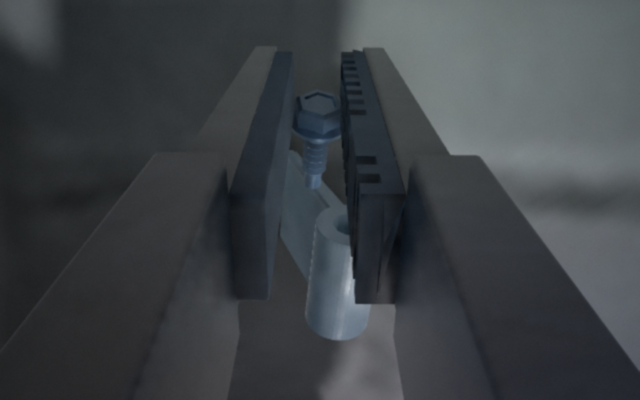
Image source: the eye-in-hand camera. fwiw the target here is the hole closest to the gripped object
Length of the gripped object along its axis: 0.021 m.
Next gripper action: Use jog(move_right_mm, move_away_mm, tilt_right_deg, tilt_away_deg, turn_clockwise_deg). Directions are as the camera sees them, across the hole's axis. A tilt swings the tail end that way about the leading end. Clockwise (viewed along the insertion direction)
jog(9.1, 2.9, 0, 11, 0)
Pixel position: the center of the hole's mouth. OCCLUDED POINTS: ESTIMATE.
(351, 224)
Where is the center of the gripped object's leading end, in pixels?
(311, 188)
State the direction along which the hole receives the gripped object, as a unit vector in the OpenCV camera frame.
[-0.10, 0.83, 0.56]
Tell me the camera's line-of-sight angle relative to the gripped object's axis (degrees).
47°
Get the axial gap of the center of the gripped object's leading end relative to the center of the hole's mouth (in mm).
9.6 mm
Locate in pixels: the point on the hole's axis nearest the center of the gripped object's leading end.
(357, 186)
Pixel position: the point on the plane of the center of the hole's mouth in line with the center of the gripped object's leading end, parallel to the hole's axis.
(307, 226)
